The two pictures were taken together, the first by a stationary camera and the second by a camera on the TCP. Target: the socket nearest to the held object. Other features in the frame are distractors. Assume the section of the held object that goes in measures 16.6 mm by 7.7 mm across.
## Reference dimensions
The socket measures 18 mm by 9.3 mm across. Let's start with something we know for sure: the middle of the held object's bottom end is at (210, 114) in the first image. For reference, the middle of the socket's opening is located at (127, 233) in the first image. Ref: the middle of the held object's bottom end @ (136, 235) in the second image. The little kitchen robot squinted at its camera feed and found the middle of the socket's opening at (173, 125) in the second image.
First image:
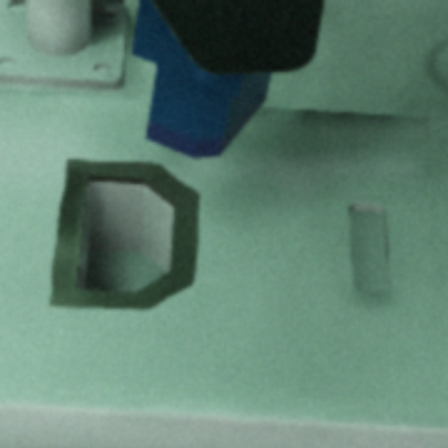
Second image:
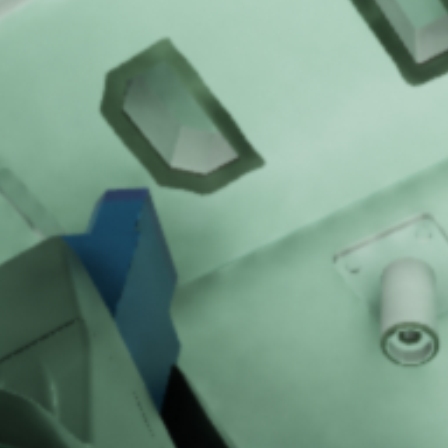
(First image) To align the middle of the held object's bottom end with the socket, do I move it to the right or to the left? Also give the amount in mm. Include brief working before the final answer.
Leading end at (210, 114), socket at (127, 233)
Gap along the axis ≈ 12.2 mm
Pushed straight in, it lands at (204, 200)
Its miss has a component of 75.3 px to the right
Scale that way ≈ 8.94 px/mm
Offset = 75.3 / 8.94 = 8.4 mm
So: left, 8.4 mm
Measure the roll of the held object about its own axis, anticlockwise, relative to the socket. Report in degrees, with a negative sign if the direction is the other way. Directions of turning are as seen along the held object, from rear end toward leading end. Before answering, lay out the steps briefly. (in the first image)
Across its leading end, its midline runs from (178, 101) to (243, 127)
Matched to the socket, that would run from (175, 108) to (246, 120)
So it's rolled about 21° clockwise
So: -21
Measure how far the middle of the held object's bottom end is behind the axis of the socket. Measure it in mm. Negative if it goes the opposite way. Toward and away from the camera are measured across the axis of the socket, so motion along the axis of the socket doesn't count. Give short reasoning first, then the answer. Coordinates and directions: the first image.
The first image: leading end at (210, 114), socket at (127, 233)
The second image: leading end at (136, 235), socket at (173, 125)
Let g be the gap along the axis, d the offset away from the first image's camera, and s the offset to the right in the first image
s ≈ 8.4 mm
In the first image it looks 12.9 mm out along the axis: 0.73 g + 0.68 d - 0.02 s = 12.9
In the second image it looks -0.7 mm across the axis (right is positive): 0.77 d - 0.64 s = -0.7
Solving: g = 12.2 mm, d = 6.1 mm
So: 6.1
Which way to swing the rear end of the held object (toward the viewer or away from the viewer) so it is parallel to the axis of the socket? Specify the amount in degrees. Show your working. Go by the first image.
Leading end at (210, 114)
10 mm back along its center line: (226, 33)
If it were straight, that would be at (216, 35)
The difference has a component of 4.2 px away from the viewer
At about 5.89 px/mm, that's 4.2 / 5.89 = 0.7 mm
Its rear end leans asin(0.7 / 10) = 4° that way, so its leading end points toward the viewer
So: toward, 4°
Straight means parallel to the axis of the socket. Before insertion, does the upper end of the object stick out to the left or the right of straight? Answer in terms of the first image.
right
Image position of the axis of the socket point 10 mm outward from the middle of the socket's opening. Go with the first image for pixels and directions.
(129, 163)
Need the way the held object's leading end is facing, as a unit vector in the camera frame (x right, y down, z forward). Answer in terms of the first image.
[-0.17, 0.68, 0.72]
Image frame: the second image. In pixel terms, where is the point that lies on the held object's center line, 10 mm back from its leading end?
(118, 290)
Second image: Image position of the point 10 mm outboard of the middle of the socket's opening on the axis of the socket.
(161, 166)
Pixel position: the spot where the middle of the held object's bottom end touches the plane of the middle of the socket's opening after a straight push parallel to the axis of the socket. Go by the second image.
(151, 182)
